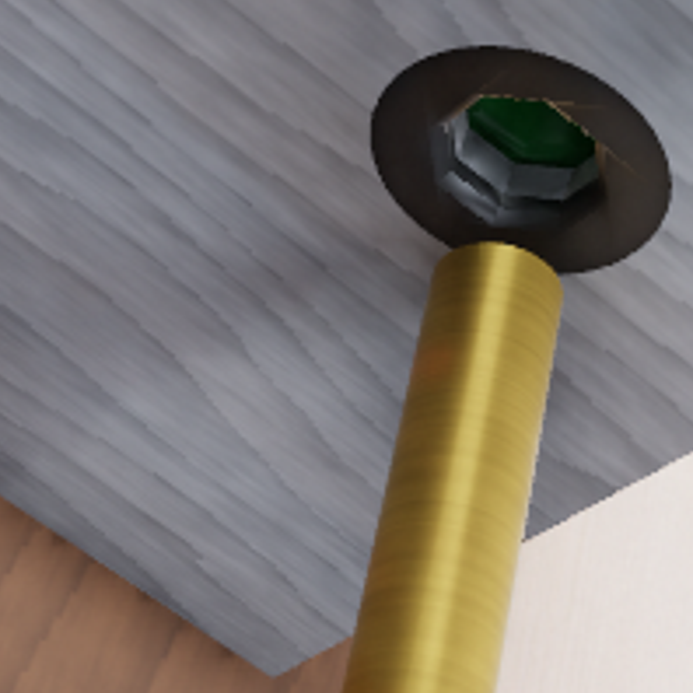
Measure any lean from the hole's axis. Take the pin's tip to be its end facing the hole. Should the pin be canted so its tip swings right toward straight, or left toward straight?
Right
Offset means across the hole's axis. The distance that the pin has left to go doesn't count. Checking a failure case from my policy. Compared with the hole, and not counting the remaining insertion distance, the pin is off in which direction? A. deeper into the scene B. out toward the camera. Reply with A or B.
A
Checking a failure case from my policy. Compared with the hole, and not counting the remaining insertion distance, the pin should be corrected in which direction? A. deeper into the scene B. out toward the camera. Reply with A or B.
B
